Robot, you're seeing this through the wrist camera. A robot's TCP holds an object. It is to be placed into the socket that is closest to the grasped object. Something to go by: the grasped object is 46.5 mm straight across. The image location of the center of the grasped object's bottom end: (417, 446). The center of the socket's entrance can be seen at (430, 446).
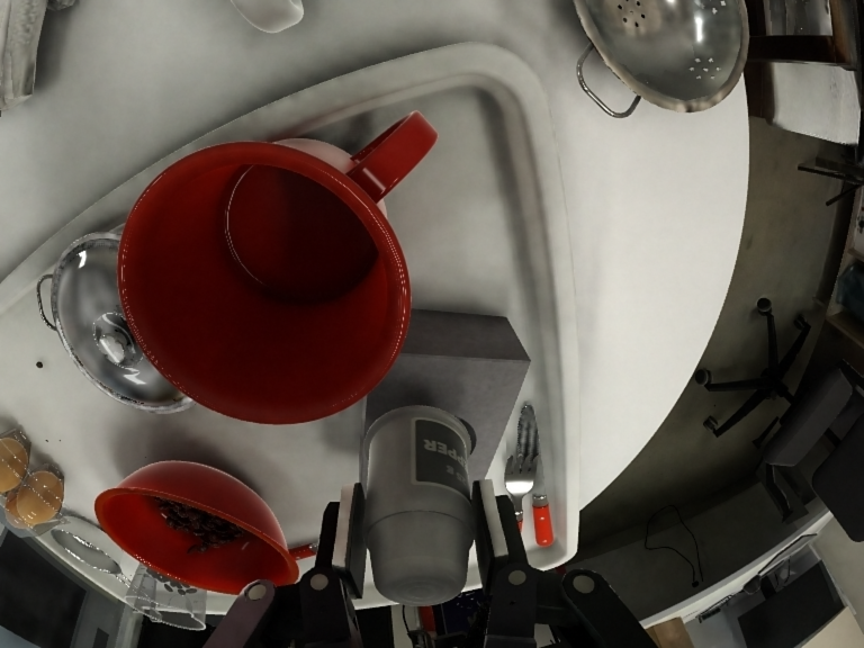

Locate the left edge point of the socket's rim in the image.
(384, 452)
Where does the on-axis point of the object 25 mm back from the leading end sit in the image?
(418, 488)
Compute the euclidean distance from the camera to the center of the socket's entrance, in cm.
20.6 cm
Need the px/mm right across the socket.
1.9
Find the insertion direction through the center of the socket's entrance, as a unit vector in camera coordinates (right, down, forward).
[-0.12, -0.51, 0.85]
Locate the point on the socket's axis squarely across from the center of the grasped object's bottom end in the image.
(435, 476)
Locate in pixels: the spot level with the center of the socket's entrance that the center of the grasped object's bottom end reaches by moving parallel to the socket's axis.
(413, 415)
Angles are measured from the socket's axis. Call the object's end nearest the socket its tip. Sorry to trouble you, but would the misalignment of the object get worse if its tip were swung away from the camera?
Yes
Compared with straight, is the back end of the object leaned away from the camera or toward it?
Toward the camera
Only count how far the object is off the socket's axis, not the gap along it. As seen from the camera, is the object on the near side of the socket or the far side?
near
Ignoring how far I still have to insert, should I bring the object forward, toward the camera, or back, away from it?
I should bring it back.
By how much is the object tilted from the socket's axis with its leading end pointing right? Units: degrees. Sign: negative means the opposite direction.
+4
